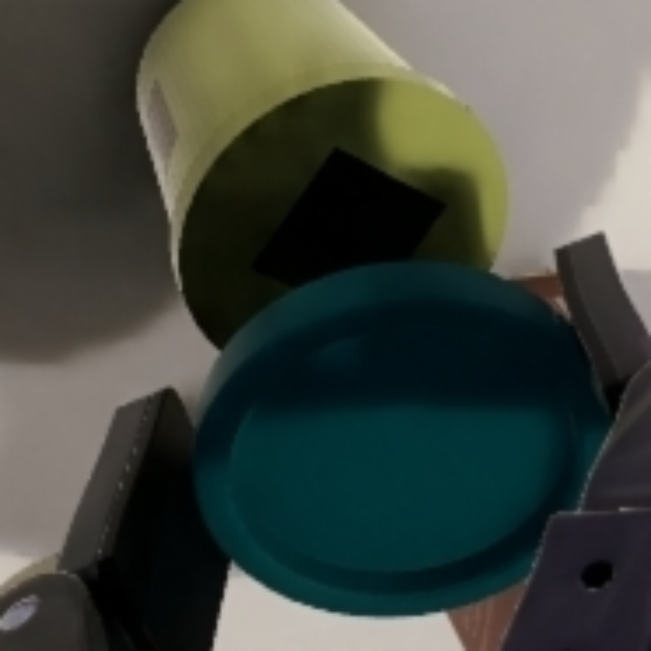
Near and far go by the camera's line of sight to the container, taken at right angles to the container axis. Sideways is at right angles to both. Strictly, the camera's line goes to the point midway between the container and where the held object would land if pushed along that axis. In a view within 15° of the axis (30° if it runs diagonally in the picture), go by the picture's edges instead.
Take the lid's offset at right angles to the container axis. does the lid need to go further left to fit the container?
no
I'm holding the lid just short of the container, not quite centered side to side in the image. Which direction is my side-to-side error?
Leftward.
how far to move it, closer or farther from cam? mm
closer, 14.5 mm
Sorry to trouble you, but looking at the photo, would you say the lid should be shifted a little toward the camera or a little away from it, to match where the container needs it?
toward
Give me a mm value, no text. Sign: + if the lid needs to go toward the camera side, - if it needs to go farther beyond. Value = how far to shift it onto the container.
14.5
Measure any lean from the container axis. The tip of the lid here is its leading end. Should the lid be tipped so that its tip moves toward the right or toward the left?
Its tip should move toward the left.
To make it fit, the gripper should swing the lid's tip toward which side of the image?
Left
